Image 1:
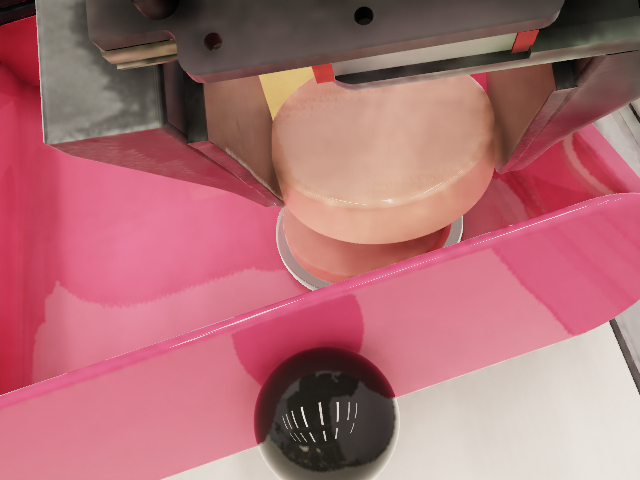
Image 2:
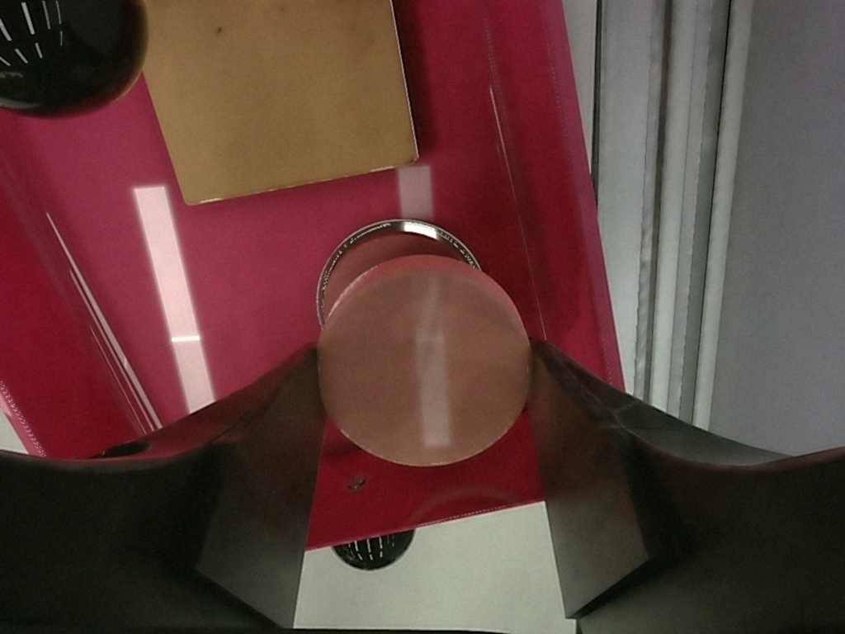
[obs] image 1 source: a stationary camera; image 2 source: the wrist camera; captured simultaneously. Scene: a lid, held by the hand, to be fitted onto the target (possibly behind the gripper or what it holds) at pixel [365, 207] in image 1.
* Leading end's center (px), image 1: [383, 161]
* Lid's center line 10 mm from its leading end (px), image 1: [379, 131]
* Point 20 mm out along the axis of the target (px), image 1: [356, 156]
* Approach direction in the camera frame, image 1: [0.17, 0.64, 0.75]
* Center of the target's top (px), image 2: [401, 311]
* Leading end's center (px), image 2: [424, 353]
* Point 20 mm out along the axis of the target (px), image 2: [398, 336]
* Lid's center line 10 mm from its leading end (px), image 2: [423, 369]
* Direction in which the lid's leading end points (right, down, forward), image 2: [0.02, -0.34, 0.94]
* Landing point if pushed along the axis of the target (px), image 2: [424, 326]
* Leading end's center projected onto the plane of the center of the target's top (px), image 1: [391, 216]

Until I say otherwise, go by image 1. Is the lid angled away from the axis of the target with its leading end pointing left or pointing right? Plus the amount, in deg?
0 degrees

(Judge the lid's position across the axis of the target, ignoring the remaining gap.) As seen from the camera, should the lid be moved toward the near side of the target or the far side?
far

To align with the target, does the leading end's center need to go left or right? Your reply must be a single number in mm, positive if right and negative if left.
-7
